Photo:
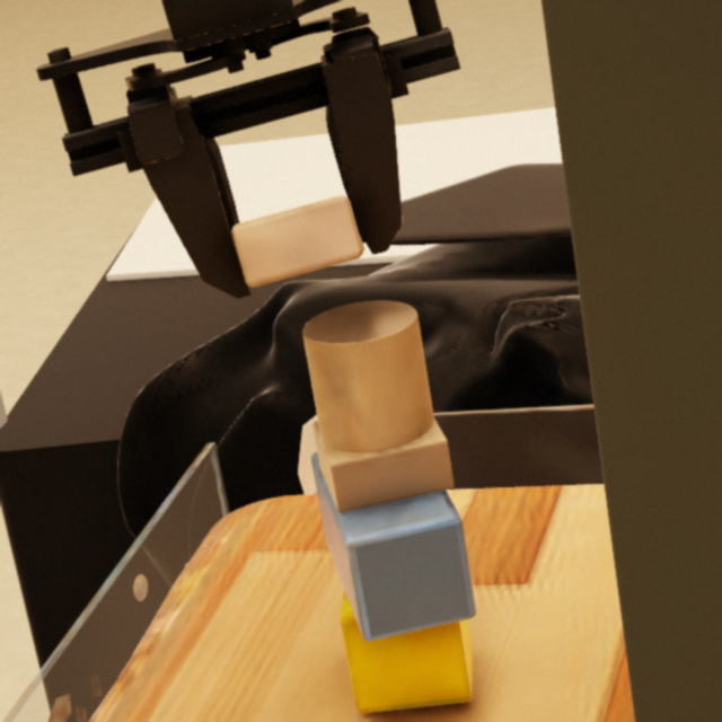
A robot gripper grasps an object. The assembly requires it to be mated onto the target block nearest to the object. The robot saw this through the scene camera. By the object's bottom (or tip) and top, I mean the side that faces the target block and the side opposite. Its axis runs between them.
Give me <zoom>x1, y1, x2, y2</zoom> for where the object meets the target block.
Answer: <zoom>200, 100, 520, 420</zoom>
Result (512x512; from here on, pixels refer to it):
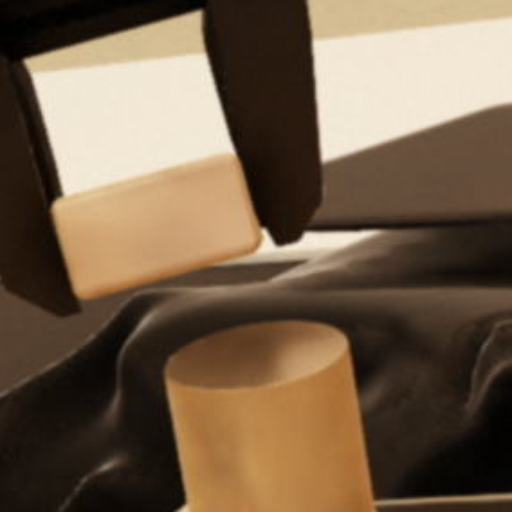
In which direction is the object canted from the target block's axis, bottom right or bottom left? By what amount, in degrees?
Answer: 6° right
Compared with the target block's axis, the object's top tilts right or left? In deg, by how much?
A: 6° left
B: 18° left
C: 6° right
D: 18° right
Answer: A
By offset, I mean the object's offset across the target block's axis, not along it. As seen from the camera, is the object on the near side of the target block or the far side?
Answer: far
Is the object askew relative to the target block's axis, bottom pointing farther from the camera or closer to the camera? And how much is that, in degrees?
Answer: 18° closer
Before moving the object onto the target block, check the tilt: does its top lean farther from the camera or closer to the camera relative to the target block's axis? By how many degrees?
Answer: 18° farther
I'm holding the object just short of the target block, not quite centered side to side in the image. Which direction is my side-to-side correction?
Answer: Rightward.
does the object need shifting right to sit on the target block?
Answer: yes
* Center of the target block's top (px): x=255, y=353
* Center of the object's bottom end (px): x=176, y=272
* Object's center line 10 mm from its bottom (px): x=159, y=211
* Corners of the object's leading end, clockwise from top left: x=76, y=302, x=98, y=292, x=265, y=246, x=262, y=250
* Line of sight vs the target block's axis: 70°
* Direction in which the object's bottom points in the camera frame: [0.27, 0.96, 0.06]
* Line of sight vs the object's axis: 89°
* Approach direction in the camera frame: [0.16, 0.92, 0.36]
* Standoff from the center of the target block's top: 12.1 mm
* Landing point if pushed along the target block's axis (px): x=188, y=344
